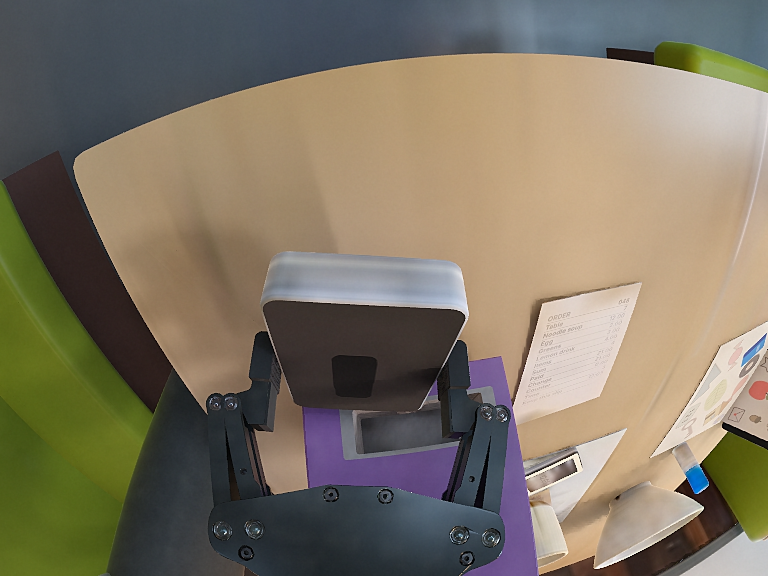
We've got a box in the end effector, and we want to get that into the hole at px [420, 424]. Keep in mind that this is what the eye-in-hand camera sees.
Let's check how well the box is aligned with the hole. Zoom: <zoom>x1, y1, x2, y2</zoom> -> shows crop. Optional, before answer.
<zoom>170, 110, 560, 500</zoom>
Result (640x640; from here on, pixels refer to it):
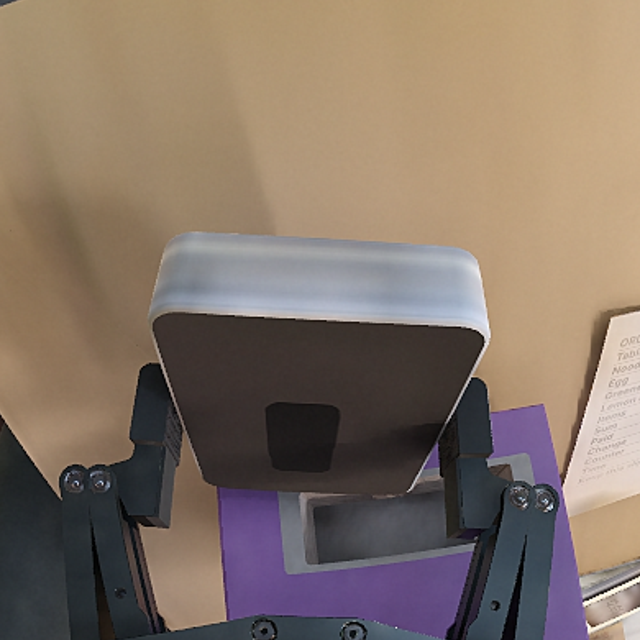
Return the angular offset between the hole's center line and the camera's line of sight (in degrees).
7
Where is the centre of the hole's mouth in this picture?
[411, 515]
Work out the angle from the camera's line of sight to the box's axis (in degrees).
21
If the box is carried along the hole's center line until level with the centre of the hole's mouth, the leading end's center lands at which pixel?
[310, 469]
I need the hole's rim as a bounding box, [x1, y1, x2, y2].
[298, 462, 523, 565]
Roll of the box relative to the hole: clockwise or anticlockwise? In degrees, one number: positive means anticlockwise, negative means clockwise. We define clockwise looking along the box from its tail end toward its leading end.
-7
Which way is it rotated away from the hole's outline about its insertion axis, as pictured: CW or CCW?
CW
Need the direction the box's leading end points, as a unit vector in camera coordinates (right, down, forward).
[-0.09, 0.61, 0.79]
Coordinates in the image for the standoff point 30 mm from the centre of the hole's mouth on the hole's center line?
[415, 502]
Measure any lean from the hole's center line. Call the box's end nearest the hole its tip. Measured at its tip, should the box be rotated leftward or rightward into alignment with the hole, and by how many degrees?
Rightward, 8°
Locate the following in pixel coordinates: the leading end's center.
[307, 466]
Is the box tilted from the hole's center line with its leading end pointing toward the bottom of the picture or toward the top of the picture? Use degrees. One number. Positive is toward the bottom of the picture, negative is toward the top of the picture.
10
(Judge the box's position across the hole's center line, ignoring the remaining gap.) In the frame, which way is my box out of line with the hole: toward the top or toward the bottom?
top
